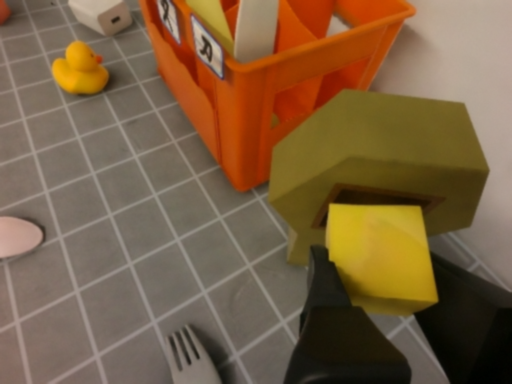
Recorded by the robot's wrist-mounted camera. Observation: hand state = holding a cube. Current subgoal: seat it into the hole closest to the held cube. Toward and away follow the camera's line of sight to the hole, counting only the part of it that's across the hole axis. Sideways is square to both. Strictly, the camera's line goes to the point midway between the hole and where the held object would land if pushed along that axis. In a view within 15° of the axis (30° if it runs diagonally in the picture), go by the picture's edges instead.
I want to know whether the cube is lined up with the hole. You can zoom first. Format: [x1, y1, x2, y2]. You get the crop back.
[240, 120, 500, 380]
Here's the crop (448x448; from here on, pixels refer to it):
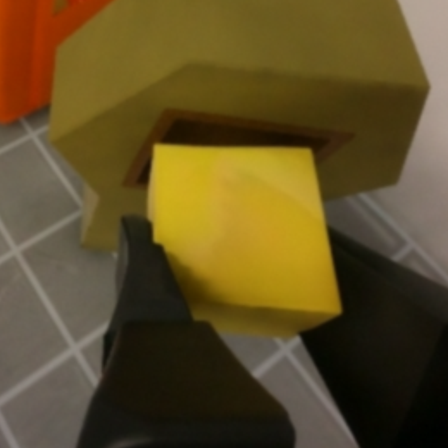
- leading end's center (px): [218, 176]
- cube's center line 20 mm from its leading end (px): [226, 254]
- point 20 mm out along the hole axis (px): [229, 234]
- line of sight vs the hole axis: 64.5°
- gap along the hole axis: 7.6 mm
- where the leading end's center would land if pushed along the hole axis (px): [215, 150]
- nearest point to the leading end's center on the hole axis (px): [225, 189]

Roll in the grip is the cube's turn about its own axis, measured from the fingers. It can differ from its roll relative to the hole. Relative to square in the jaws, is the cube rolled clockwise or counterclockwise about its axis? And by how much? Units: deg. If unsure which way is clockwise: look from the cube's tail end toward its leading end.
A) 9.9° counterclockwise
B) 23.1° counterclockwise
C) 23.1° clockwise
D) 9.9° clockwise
A

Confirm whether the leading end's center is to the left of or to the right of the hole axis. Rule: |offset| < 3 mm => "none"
none

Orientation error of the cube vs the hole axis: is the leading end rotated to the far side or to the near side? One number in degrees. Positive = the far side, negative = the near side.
0.7

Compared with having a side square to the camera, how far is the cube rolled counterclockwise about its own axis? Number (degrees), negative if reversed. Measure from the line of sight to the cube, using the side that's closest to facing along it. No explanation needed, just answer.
-12.1

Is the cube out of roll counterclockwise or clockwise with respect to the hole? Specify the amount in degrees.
12.2° counterclockwise

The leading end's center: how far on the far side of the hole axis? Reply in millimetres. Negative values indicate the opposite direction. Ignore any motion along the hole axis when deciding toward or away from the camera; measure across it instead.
-8.5
